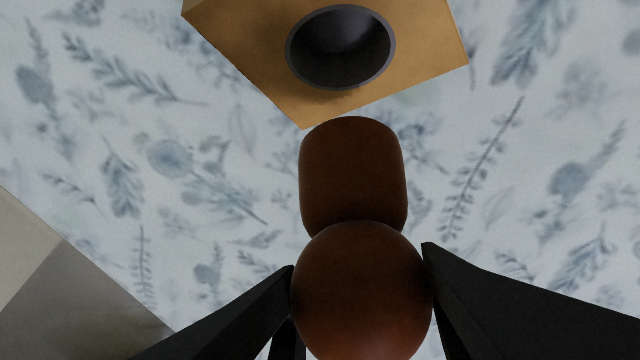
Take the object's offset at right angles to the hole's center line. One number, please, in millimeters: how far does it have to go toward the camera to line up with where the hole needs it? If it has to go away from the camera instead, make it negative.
+11 mm
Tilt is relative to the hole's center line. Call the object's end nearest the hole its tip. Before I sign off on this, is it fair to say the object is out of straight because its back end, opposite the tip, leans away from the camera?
No
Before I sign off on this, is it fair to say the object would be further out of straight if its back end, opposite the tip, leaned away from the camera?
No
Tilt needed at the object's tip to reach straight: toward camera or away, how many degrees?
Toward, 2.0°
